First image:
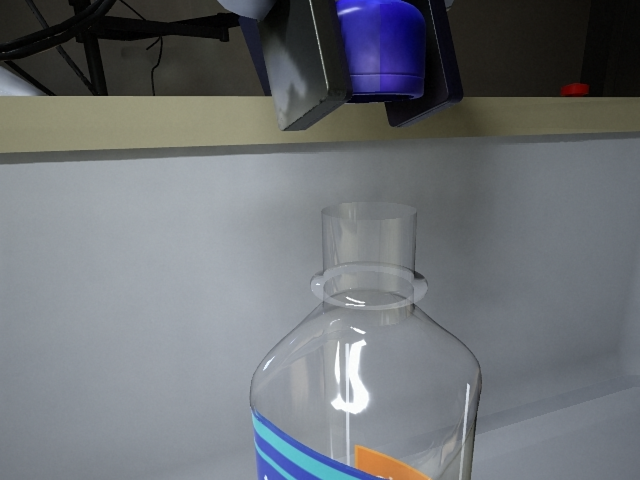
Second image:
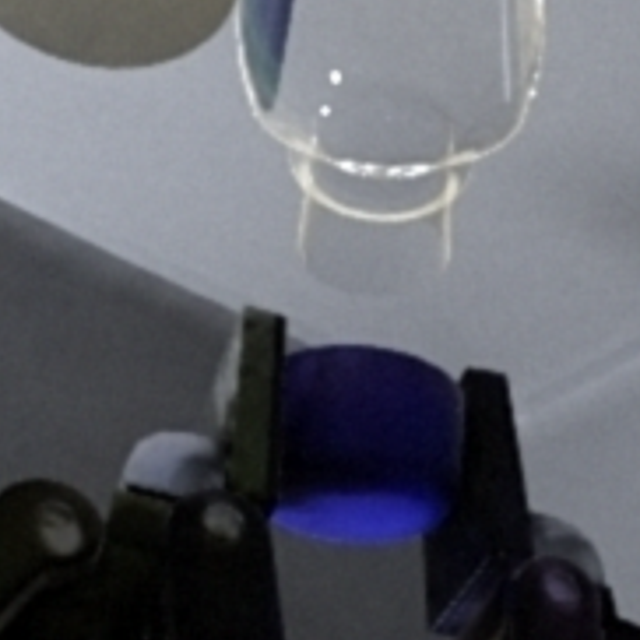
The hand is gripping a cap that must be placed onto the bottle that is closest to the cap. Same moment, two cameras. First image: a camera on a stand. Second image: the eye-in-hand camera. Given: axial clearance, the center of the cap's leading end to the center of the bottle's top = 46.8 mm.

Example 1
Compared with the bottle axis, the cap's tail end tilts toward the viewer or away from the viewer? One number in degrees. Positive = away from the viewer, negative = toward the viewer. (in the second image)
0.1

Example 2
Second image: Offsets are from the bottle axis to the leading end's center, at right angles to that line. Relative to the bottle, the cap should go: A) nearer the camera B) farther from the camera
B
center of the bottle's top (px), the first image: (368, 274)
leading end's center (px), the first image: (360, 99)
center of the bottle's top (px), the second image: (380, 170)
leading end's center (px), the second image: (360, 395)
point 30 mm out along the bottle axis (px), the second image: (368, 311)
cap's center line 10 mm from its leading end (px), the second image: (354, 454)
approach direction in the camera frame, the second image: [0.13, -0.69, 0.71]
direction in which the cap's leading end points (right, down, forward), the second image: [0.13, -0.69, 0.71]
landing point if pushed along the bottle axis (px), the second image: (380, 161)
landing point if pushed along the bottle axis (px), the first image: (360, 273)
